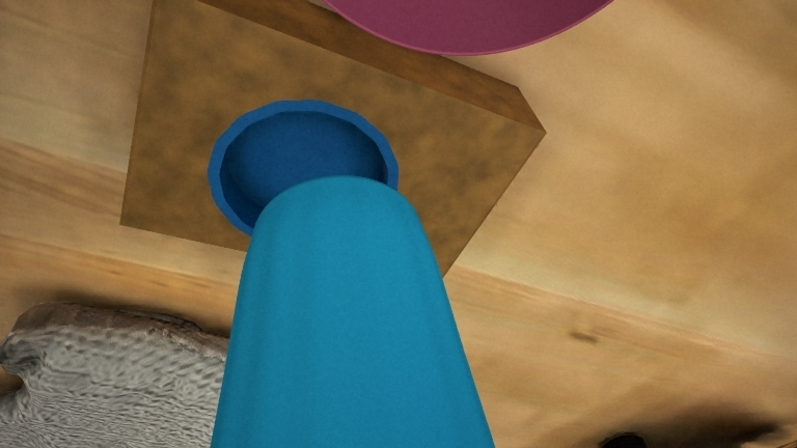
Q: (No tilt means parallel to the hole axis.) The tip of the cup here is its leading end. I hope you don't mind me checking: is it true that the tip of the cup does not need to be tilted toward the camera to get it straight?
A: Yes

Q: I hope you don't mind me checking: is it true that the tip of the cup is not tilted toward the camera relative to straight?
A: No

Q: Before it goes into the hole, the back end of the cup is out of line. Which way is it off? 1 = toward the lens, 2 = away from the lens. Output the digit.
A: 2

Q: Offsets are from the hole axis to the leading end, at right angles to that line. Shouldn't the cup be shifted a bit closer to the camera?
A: Yes

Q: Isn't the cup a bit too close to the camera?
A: No

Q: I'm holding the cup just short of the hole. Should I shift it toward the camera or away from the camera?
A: I should shift it toward the camera.

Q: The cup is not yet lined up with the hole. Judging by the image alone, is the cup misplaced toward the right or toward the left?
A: Toward the right
